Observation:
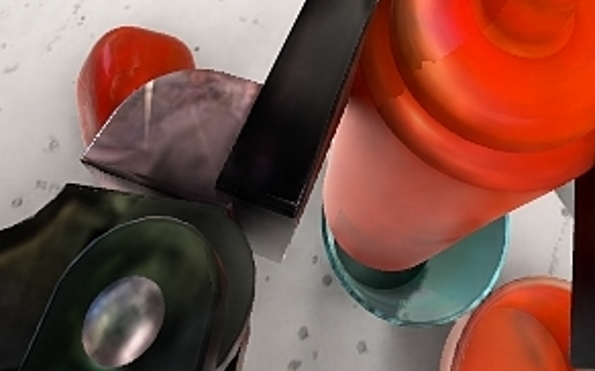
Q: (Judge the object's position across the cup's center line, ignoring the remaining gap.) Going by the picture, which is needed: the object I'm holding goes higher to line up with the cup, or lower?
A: lower
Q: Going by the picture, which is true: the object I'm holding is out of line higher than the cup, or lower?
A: higher
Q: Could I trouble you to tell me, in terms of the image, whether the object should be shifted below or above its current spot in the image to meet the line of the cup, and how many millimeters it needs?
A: Below, 4.3 mm
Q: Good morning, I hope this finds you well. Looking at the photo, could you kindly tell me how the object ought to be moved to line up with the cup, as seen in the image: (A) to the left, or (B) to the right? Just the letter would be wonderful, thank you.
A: B
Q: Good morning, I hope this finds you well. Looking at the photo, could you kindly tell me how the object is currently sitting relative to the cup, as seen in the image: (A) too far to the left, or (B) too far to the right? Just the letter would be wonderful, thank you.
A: A
